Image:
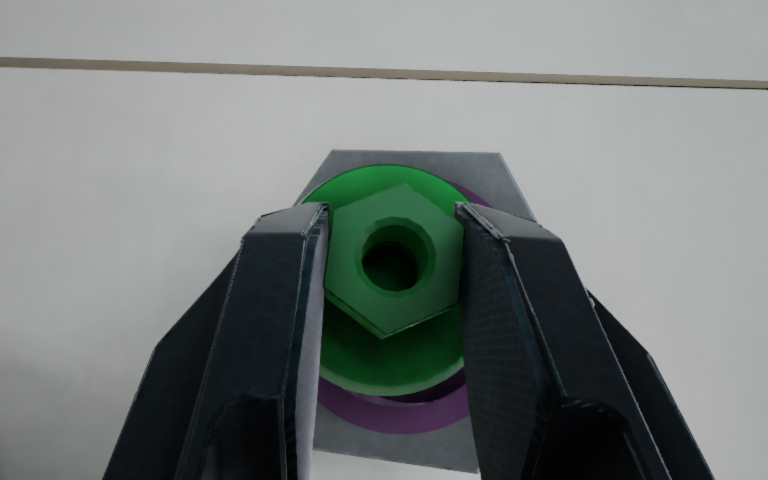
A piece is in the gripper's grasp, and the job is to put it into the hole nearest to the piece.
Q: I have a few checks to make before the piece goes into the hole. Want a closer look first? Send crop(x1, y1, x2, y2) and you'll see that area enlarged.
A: crop(290, 50, 720, 480)
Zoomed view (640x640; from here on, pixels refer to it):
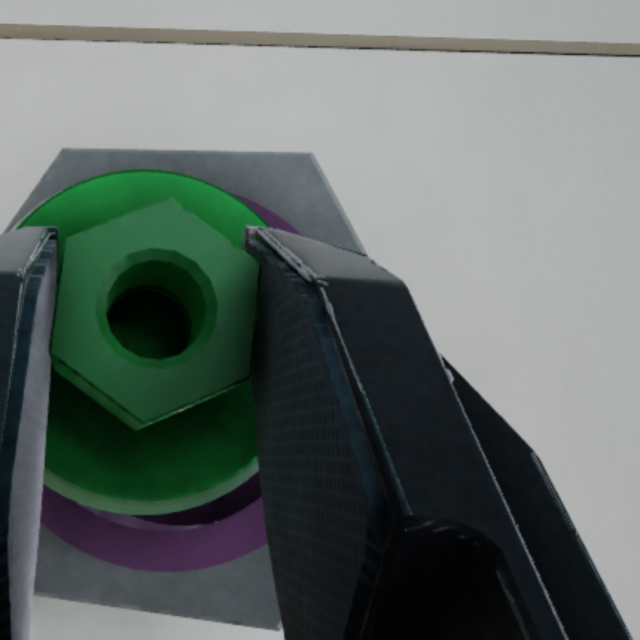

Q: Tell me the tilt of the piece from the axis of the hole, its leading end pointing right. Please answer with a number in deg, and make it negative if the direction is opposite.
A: -17

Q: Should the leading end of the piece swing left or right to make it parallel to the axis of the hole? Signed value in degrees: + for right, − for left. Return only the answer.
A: 17

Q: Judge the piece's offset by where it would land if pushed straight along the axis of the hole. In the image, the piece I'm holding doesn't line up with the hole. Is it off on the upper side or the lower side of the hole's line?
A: upper

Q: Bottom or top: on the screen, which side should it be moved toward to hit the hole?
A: bottom

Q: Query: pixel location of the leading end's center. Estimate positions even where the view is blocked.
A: x=143, y=337

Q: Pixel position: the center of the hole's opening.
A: x=161, y=369

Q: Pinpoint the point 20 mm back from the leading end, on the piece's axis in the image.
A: x=155, y=310

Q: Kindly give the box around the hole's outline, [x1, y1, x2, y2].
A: [15, 219, 320, 530]

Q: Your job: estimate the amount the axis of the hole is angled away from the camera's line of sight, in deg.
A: 13°

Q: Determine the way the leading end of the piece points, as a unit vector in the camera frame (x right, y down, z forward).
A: [-0.06, 0.19, 0.98]

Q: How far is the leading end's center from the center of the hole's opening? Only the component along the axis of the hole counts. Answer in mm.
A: Can't tell exactly from nearly end-on: probably 13 to 27 mm. A side view would settle it.

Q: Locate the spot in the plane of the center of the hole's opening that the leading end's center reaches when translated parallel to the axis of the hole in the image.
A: x=170, y=354

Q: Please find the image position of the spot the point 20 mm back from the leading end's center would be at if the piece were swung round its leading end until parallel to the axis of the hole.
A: x=98, y=310

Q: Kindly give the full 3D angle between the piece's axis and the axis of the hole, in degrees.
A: 17°
